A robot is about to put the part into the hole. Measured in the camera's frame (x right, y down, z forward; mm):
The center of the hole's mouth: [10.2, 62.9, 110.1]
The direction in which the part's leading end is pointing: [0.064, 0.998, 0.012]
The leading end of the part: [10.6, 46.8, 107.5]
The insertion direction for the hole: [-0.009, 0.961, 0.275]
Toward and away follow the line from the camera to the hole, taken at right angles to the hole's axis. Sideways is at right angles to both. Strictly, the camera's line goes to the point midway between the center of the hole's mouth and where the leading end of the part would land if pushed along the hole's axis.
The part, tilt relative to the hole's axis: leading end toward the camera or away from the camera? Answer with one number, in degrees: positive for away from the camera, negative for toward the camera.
-15

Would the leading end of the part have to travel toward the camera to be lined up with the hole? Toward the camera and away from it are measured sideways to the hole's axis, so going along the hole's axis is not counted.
Yes

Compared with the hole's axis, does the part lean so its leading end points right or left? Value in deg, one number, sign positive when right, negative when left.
+6
